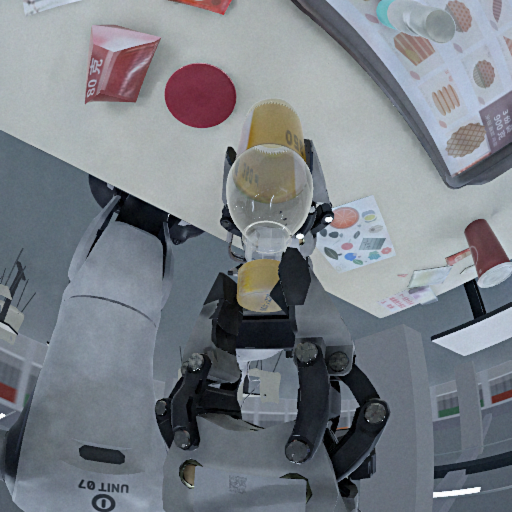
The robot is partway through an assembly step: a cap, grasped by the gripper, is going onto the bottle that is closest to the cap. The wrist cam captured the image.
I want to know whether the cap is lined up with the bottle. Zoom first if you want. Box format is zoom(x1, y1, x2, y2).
zoom(210, 220, 320, 330)
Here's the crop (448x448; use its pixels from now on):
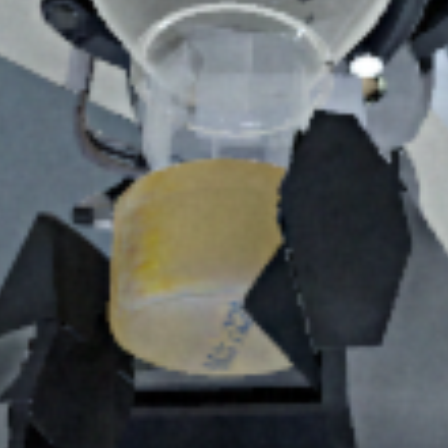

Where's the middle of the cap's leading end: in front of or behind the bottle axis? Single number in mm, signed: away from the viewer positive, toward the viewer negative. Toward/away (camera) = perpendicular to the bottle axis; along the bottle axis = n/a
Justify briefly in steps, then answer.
Leading end at [226, 217], bottle at [227, 164]
Gap along the axis ≈ 11.1 mm
Pushed straight on, it lands at [229, 147]
Its miss has a component of 17.4 px toward the viewer
Scale that way ≈ 4.06 px/mm
Offset = 17.4 / 4.06 = 4.3 mm
Final answer: -4.3

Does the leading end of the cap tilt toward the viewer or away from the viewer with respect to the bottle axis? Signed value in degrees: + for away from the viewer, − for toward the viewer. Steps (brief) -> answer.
If it were straight, the cap would be seen about 59° from end-on
It's seen about 60° from end-on
Its back end leans 60 - 59 = 1° away from the viewer, so its leading end points toward the viewer
Final answer: -1

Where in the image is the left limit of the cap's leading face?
[114, 214]

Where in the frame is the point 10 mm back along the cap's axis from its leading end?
[225, 286]

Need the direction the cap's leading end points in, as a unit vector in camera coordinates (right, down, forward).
[0.03, -0.83, 0.55]
